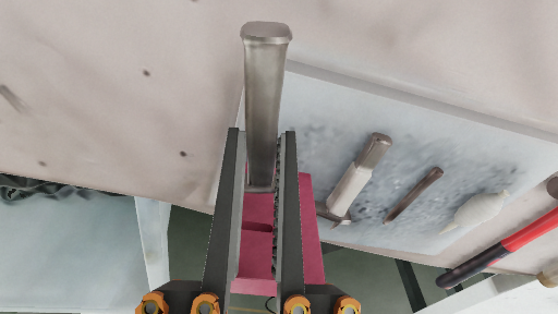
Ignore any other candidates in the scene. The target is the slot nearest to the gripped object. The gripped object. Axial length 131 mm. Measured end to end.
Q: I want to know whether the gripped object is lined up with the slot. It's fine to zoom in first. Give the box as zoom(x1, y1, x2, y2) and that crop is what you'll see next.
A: zoom(200, 80, 410, 290)
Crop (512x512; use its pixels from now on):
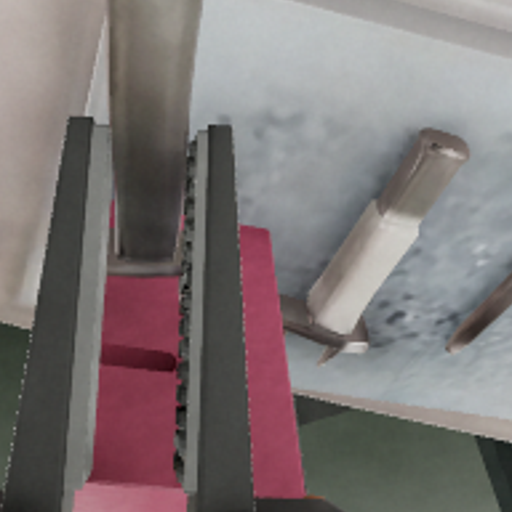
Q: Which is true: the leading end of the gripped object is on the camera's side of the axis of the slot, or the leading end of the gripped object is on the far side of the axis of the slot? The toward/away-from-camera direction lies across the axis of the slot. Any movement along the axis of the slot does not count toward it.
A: Far side
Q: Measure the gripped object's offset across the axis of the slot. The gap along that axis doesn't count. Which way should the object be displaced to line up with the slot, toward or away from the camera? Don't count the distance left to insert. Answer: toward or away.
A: toward
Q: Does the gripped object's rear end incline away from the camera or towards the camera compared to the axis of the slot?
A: Towards
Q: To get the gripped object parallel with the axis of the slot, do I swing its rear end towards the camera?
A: No
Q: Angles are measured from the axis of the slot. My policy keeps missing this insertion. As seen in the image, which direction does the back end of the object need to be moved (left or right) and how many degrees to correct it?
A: Right, 8 degrees
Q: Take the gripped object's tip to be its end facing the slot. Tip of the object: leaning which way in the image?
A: Right
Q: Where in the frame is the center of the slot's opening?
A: (127, 357)
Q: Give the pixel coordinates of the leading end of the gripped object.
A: (140, 303)
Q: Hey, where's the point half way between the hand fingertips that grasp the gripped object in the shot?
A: (149, 154)
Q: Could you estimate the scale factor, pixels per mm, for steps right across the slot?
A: 3.4
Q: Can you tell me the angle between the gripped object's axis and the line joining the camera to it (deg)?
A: 26
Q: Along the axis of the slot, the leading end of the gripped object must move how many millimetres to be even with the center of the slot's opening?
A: 15 mm
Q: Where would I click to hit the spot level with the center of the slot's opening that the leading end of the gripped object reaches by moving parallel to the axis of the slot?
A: (129, 331)
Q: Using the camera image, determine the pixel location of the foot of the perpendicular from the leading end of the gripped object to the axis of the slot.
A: (138, 329)
